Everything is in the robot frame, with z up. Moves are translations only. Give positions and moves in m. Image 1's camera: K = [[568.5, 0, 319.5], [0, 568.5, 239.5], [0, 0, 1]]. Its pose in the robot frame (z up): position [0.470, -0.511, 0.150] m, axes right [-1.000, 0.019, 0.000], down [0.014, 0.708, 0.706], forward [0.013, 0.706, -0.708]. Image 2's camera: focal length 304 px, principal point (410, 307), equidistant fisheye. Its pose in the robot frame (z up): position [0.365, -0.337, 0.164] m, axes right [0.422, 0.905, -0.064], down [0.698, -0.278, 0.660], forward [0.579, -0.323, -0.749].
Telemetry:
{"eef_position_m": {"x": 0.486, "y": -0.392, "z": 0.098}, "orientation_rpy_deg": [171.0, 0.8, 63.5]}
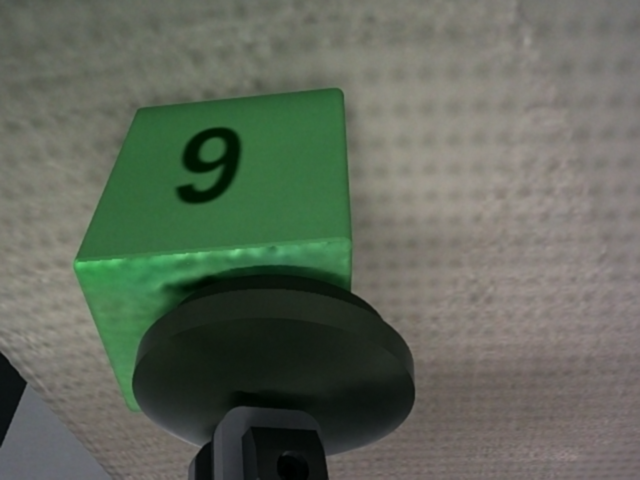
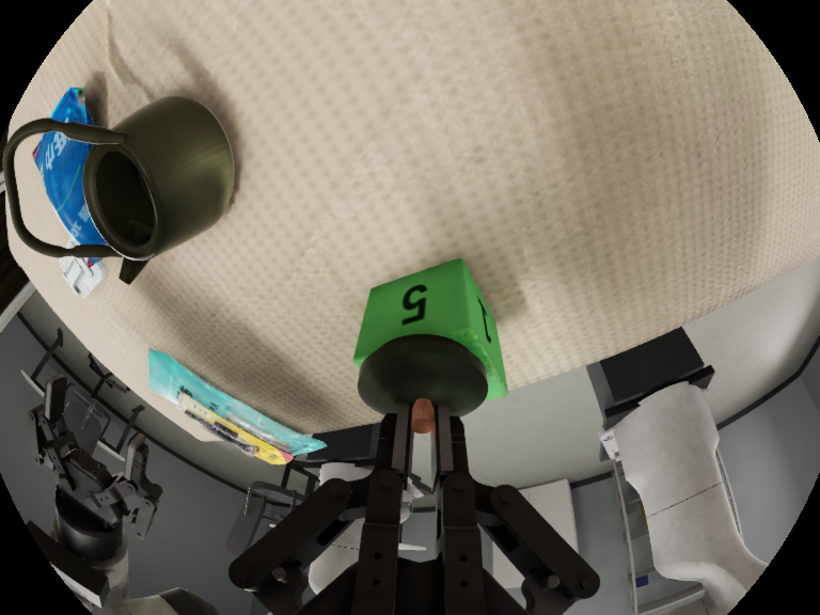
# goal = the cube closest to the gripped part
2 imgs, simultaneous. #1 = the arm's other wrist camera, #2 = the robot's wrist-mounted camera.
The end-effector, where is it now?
{"x": 0.486, "y": -0.392, "z": 0.098}
